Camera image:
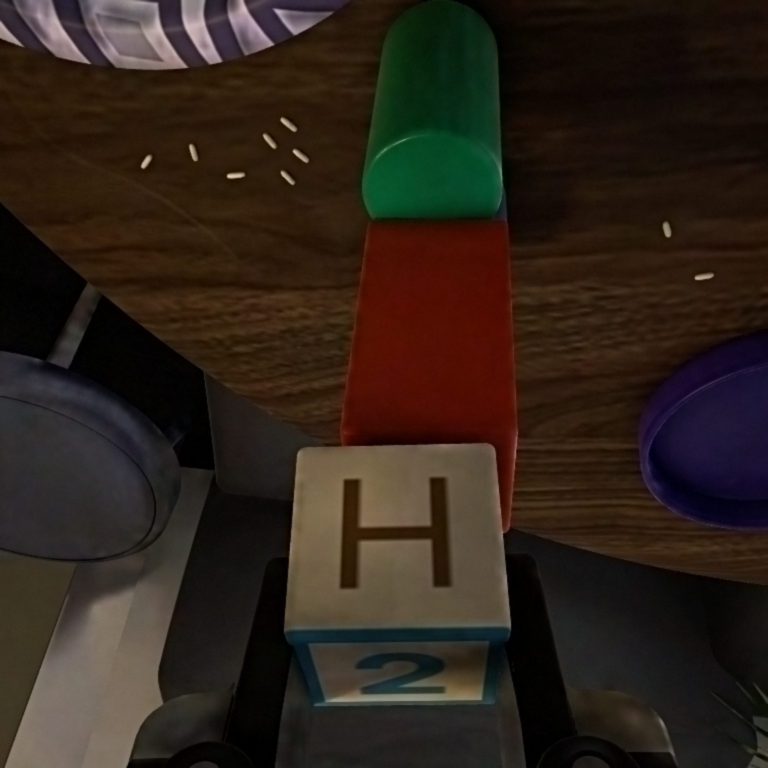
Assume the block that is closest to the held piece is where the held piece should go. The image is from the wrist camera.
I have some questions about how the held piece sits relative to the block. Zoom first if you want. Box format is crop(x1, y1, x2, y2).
crop(170, 308, 630, 768)
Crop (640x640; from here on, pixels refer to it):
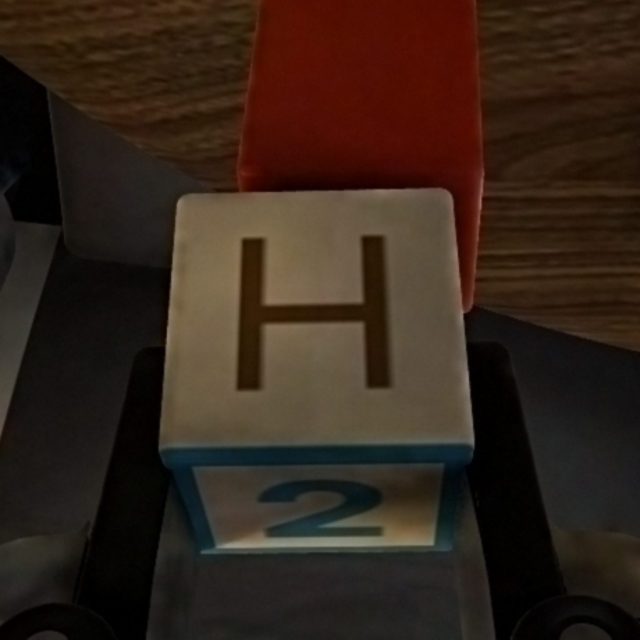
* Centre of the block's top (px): [360, 248]
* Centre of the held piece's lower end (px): [318, 257]
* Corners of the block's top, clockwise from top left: [233, 170], [485, 175], [472, 317], [253, 311]
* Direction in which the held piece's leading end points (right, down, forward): [0.00, -0.79, 0.61]
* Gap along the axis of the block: 6.2 mm
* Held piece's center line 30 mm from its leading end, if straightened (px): [301, 492]
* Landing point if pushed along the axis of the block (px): [321, 216]

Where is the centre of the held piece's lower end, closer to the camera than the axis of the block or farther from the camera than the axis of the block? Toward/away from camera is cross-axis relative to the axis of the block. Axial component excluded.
Closer

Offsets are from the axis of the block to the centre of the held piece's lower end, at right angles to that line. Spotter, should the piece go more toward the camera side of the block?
No

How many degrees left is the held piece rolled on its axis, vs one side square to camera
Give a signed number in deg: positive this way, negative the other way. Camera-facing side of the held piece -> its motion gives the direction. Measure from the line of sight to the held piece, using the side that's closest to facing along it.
1.6

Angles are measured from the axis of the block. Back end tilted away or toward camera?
away

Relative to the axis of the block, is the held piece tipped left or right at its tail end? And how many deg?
Right, 3.9 deg

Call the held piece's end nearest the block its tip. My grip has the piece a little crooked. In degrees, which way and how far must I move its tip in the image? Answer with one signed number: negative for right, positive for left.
-3.9°
